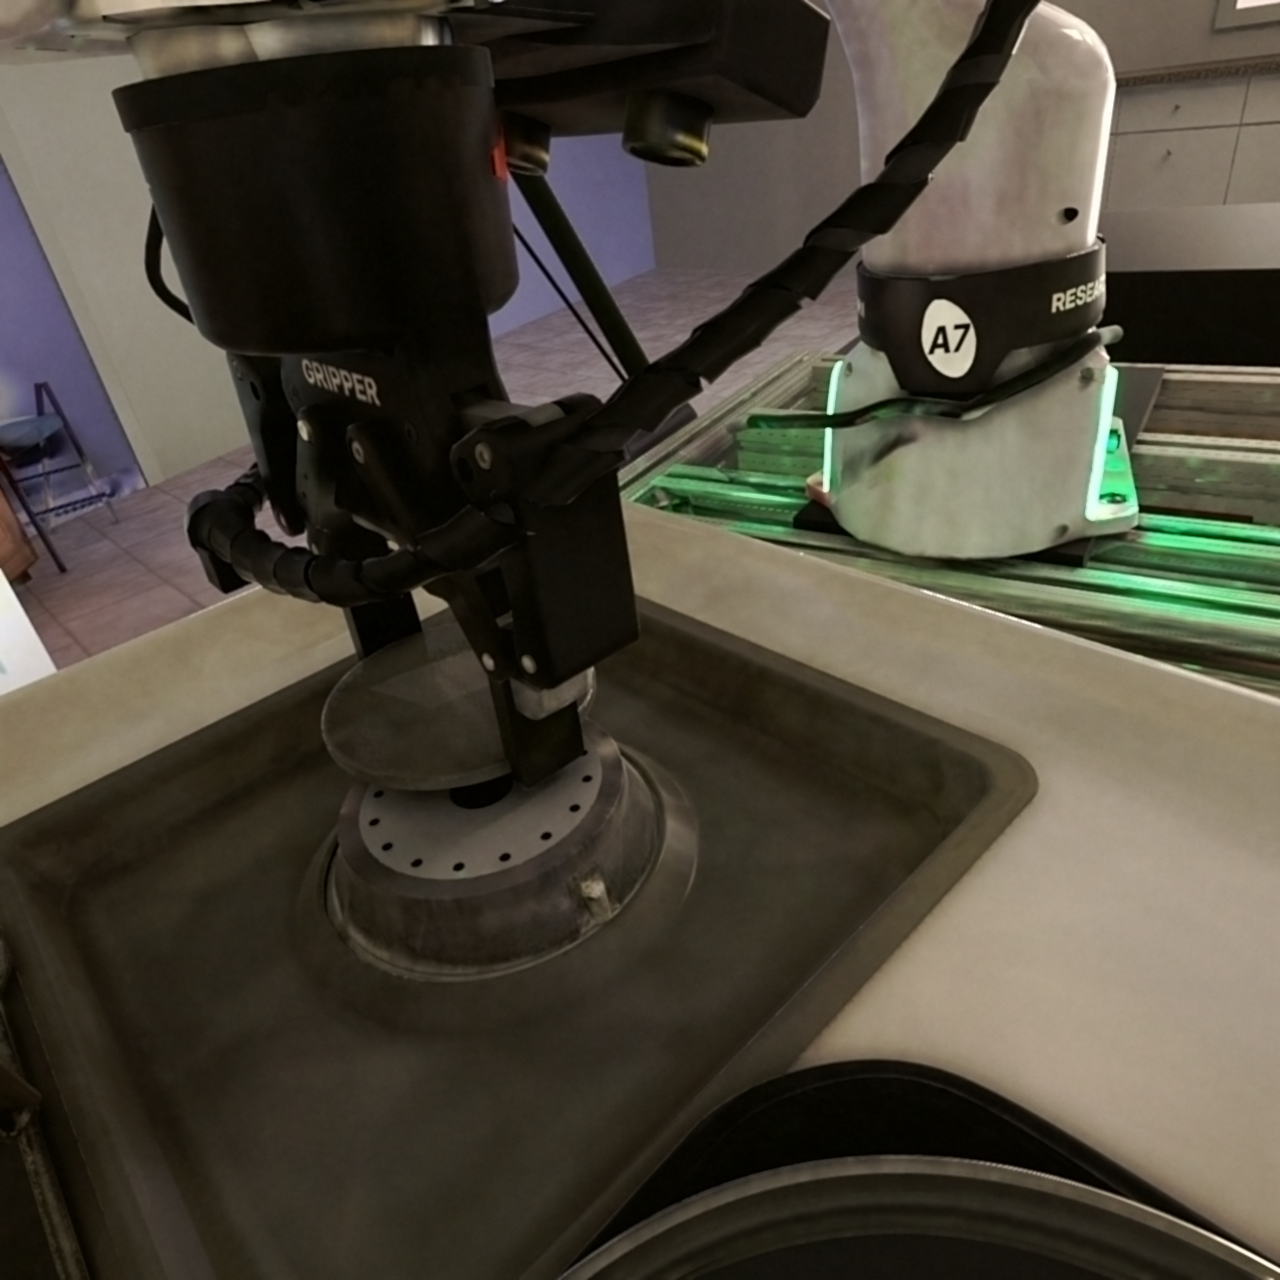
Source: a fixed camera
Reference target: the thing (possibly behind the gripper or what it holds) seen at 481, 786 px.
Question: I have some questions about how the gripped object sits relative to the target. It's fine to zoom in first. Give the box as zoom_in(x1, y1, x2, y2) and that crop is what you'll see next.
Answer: zoom_in(240, 550, 690, 1000)
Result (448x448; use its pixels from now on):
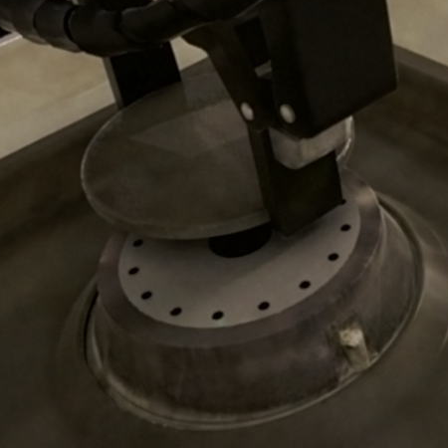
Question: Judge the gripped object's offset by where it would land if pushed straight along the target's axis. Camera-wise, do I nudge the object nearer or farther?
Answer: nearer
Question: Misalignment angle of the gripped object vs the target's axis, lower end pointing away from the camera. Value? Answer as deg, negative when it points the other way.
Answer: 1
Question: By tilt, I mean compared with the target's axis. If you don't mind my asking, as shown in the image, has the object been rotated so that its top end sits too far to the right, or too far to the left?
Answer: Its top end sits 2° too far to the right.
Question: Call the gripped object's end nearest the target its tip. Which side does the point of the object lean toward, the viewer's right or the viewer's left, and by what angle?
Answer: The viewer's left, 2°
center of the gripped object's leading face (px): (221, 149)
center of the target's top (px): (240, 235)
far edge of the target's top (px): (221, 169)
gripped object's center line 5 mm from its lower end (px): (218, 136)
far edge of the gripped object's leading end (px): (203, 85)
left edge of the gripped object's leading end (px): (84, 185)
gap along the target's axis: 9 mm
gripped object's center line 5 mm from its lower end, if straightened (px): (218, 136)
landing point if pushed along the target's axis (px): (228, 172)
